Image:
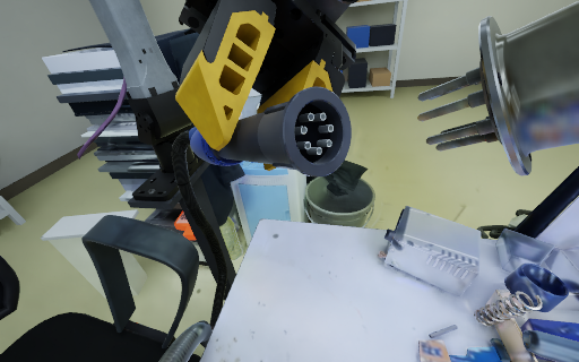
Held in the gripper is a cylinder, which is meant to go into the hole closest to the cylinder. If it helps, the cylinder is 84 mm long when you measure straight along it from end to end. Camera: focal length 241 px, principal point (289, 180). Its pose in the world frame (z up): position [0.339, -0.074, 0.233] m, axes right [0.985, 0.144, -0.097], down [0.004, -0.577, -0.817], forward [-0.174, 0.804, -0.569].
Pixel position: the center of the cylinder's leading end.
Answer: (429, 121)
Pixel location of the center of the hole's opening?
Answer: (321, 132)
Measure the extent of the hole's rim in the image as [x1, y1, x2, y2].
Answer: [295, 100, 343, 164]
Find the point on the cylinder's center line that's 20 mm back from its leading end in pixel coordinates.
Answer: (563, 80)
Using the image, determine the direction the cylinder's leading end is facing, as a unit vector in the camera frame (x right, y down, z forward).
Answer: [-0.64, 0.15, 0.75]
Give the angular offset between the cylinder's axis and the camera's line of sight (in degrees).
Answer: 73 deg
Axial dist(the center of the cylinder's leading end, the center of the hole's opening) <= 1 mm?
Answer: no
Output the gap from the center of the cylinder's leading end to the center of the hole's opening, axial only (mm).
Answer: 34.5 mm
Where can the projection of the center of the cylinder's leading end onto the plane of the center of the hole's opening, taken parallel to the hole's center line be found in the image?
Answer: (325, 131)
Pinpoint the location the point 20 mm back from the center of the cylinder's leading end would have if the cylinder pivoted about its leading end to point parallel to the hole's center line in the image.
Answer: (562, 109)
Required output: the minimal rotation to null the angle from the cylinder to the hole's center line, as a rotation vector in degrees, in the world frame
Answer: [10, 5, -12]
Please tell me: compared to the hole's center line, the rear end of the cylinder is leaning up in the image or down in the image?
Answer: up
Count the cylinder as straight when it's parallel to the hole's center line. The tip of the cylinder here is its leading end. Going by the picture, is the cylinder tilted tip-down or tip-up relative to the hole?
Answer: tip-down
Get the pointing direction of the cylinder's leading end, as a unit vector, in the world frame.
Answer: [-0.76, 0.43, -0.49]
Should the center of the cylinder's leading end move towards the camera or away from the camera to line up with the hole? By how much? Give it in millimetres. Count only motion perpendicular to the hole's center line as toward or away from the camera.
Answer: towards, 2.2 mm
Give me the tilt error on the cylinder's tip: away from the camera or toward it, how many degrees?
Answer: Toward the camera, 10°
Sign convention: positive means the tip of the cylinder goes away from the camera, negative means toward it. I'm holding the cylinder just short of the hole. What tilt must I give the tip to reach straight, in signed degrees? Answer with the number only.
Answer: 10
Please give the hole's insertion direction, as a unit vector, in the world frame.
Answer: [-0.68, 0.65, -0.33]
